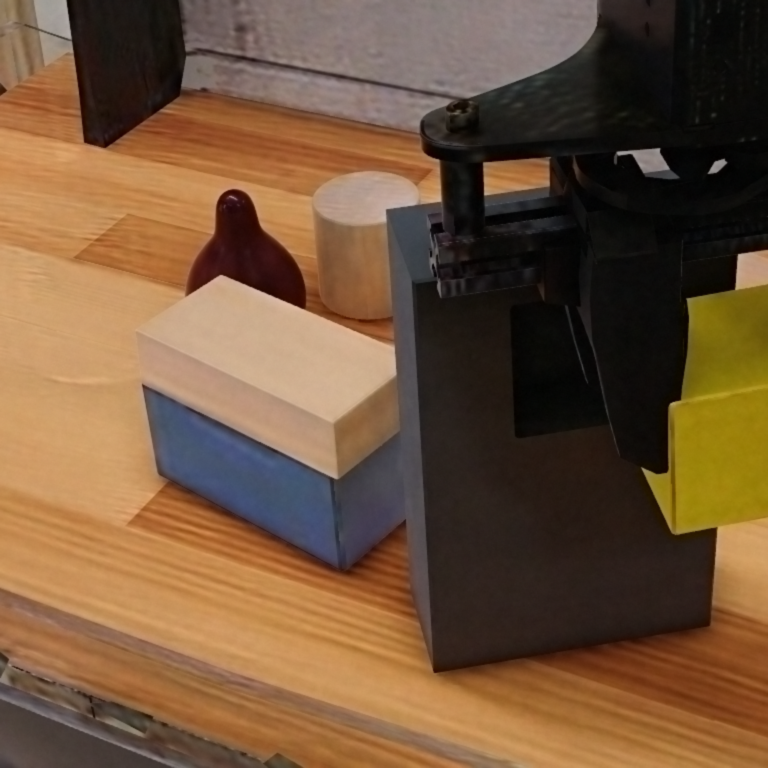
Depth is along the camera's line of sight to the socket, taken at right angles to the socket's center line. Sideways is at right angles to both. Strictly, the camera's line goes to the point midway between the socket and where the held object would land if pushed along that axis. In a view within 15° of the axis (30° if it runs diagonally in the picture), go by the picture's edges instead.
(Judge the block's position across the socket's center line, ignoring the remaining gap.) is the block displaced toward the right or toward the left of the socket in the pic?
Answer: toward the right
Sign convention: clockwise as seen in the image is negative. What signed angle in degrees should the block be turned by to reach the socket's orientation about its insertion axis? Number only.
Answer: -2
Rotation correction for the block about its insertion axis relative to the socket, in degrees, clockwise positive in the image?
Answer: +2
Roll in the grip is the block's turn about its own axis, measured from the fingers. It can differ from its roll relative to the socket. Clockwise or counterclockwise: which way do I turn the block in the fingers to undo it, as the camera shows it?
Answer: clockwise
